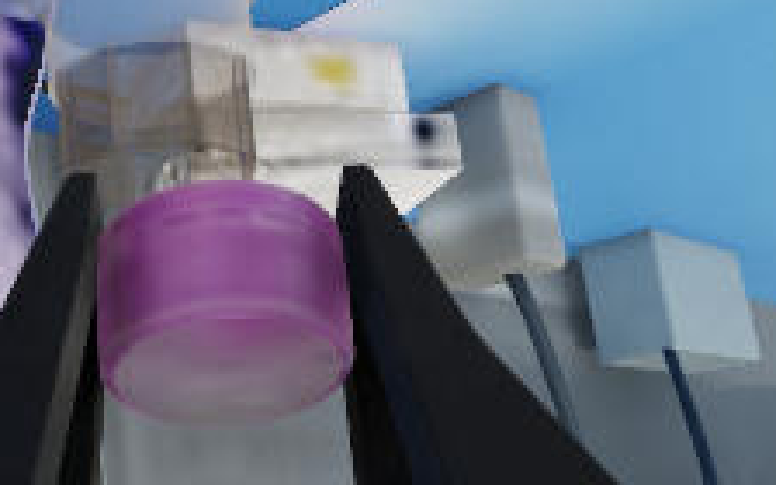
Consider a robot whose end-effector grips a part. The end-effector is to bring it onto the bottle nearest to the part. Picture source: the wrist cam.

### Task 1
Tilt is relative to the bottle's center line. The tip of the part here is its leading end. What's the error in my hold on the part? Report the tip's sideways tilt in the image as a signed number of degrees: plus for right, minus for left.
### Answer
2°

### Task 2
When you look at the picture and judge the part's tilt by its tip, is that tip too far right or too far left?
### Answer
The tip is too far right.

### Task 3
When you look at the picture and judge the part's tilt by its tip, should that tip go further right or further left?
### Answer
The tip should go further left.

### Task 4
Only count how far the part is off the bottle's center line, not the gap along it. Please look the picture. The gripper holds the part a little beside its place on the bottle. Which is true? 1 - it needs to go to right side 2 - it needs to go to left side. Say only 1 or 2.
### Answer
2

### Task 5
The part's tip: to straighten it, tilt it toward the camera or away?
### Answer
Toward, by 19°.

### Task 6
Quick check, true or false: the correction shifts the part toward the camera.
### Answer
True

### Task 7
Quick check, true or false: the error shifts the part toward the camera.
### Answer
False

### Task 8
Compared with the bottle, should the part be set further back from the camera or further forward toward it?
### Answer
Further forward
